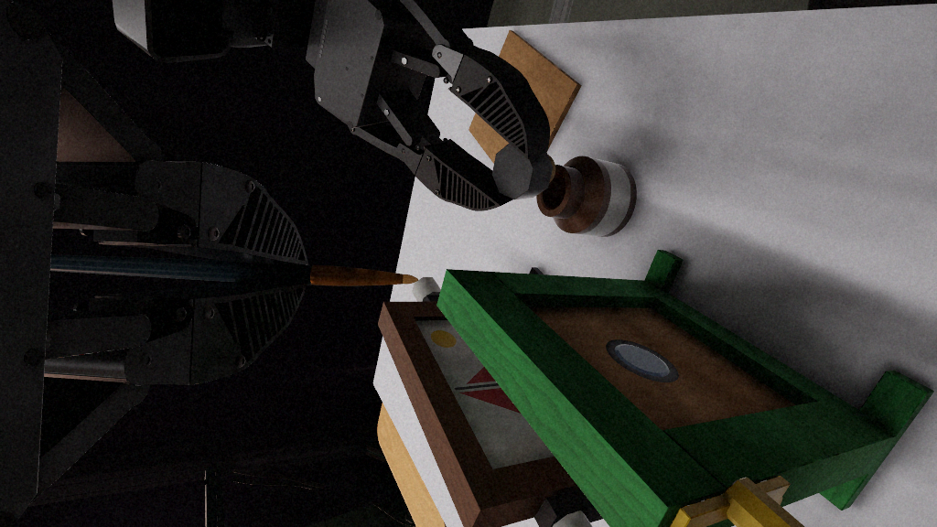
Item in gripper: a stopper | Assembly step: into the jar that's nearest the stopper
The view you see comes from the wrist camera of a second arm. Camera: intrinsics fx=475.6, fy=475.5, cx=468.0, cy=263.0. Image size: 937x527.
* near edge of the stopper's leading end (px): [556, 170]
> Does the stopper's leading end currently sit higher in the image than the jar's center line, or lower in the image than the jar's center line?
higher
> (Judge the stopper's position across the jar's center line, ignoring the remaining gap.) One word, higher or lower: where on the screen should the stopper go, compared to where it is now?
lower
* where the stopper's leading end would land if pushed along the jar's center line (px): [564, 173]
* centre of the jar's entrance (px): [552, 190]
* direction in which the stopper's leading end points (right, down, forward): [0.73, -0.17, 0.66]
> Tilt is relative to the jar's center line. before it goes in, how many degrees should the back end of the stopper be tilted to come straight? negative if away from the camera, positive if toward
-14°
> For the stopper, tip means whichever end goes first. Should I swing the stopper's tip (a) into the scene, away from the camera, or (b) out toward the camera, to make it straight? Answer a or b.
b
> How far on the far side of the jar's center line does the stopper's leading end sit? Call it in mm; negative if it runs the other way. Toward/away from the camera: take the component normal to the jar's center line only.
-8
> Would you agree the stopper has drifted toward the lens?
Yes
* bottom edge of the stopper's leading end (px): [541, 185]
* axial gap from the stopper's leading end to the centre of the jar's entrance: 17 mm
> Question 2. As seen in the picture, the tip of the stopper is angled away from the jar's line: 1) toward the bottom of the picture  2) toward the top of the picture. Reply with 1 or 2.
2
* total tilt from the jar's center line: 17°
